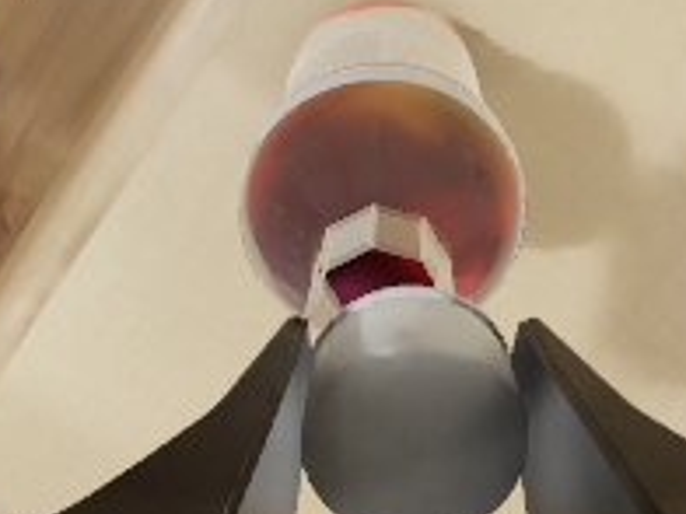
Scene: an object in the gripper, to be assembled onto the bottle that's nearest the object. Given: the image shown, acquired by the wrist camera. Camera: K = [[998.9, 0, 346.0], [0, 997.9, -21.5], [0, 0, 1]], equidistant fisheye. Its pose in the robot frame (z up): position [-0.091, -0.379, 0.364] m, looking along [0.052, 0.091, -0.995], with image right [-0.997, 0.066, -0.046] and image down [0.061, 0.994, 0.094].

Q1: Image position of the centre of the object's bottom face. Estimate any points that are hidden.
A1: (409, 381)

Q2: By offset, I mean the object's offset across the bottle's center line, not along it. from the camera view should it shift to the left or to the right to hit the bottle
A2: to the left

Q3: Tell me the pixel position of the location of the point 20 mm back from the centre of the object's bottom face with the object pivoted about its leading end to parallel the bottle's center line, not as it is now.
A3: (411, 449)

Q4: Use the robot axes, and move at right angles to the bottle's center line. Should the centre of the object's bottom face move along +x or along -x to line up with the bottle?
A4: +x

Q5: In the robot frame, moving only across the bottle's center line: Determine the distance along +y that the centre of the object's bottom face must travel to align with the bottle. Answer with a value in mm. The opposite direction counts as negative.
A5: -3

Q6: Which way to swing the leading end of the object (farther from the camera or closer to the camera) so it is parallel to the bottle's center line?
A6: closer

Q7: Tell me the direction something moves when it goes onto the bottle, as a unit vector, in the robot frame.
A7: [0.00, 0.00, -1.00]

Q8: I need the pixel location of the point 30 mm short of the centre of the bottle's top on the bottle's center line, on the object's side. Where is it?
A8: (376, 392)

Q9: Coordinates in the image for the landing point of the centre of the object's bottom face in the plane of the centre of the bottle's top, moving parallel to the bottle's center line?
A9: (408, 322)

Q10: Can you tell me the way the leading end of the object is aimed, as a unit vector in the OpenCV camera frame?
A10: [0.04, -0.02, 1.00]

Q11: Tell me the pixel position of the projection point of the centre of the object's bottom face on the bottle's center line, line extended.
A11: (377, 366)

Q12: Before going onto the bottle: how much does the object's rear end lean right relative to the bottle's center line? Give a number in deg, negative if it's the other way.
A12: 0.6

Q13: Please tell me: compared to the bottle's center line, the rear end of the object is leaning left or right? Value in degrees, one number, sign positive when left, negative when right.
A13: -0.6

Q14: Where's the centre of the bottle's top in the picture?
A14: (379, 309)

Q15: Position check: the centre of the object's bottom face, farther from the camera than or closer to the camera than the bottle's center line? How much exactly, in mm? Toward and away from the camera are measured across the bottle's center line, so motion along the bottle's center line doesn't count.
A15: farther, 3 mm

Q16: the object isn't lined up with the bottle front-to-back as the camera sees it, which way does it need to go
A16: forward, toward the camera

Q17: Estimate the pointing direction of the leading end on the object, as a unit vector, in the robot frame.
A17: [0.01, 0.08, -1.00]

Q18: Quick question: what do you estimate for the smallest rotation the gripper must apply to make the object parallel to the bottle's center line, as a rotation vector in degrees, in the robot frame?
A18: [-4, 1, 0]

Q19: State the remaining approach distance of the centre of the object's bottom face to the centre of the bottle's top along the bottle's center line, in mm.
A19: 22 mm
